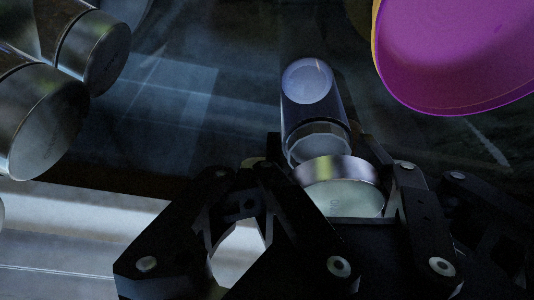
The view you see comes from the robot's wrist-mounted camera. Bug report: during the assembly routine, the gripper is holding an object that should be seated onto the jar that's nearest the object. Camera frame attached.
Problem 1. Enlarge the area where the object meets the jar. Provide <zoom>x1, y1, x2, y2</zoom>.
<zoom>220, 40, 430, 250</zoom>
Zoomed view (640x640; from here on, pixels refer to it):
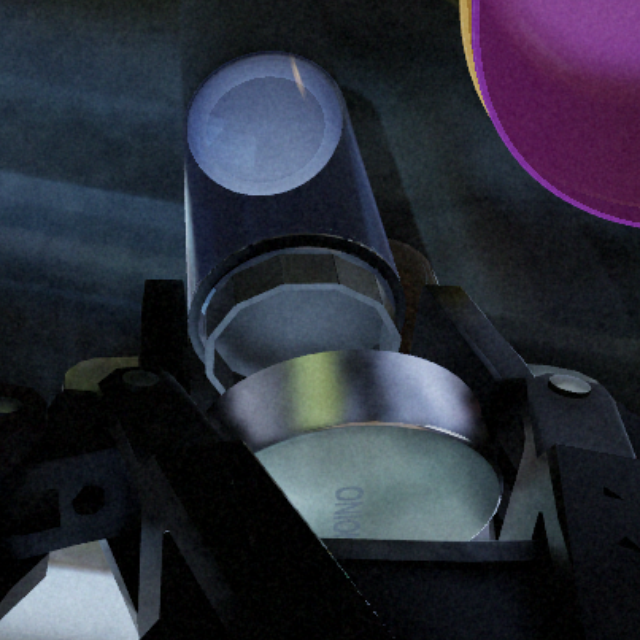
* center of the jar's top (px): (301, 357)
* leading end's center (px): (334, 442)
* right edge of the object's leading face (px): (481, 421)
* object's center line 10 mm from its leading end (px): (344, 498)
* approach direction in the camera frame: [0.02, -0.68, 0.74]
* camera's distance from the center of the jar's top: 17.5 cm
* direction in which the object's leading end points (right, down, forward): [0.00, -0.74, 0.68]
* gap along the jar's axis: 34.2 mm
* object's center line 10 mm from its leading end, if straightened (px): (344, 495)
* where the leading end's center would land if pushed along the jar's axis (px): (308, 297)
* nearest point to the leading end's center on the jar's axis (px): (324, 502)
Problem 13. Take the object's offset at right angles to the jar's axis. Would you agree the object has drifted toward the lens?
Yes
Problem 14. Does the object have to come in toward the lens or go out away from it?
out
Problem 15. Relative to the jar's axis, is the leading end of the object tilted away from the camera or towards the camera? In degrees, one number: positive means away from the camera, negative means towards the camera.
-5.0
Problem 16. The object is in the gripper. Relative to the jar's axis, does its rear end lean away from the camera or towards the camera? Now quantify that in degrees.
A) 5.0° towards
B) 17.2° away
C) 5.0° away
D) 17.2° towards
C
